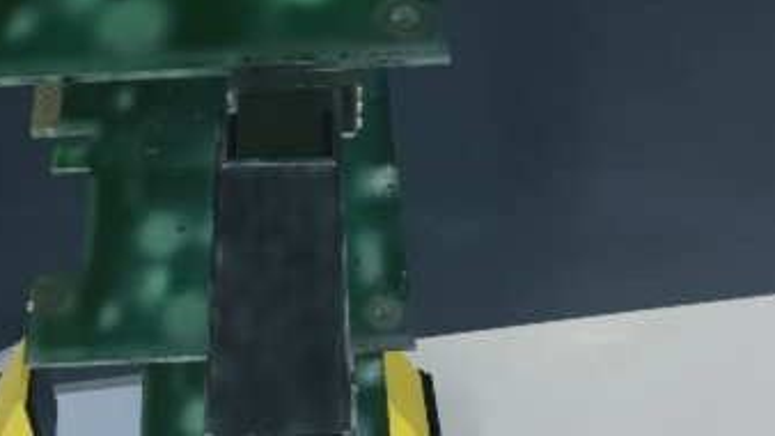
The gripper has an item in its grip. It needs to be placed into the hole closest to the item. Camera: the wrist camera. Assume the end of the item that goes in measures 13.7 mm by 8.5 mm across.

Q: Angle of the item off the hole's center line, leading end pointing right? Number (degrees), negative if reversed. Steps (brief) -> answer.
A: Leading end at [280, 106]
30 mm back along its center line: [279, 356]
If it were straight, that would be at [290, 357]
The difference has a component of 10.9 px left
At about 10.31 px/mm, that's 10.9 / 10.31 = 1.1 mm
Its back end leans asin(1.1 / 30) = 2° that way, so its leading end points right
So: 2
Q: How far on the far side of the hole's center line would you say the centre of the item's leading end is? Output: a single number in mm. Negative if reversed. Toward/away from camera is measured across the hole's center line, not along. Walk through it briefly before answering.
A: Leading end at [280, 106], hole at [295, 112]
Gap along the axis ≈ 2.4 mm
Pushed straight in, it lands at [279, 89]
Its miss has a component of 23.3 px towards the camera
Scale that way ≈ 5.14 px/mm
Offset = 23.3 / 5.14 = 4.5 mm
So: -4.5
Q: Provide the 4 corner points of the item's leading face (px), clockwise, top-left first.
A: [216, 85], [341, 82], [341, 127], [222, 130]
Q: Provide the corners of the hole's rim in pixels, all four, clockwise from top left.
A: [232, 90], [356, 83], [355, 132], [238, 138]
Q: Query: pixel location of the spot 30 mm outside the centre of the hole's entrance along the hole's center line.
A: [307, 353]
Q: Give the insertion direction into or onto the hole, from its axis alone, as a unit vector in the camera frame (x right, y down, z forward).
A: [-0.03, -0.77, 0.64]
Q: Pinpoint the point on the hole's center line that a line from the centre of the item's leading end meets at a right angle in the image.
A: [296, 129]
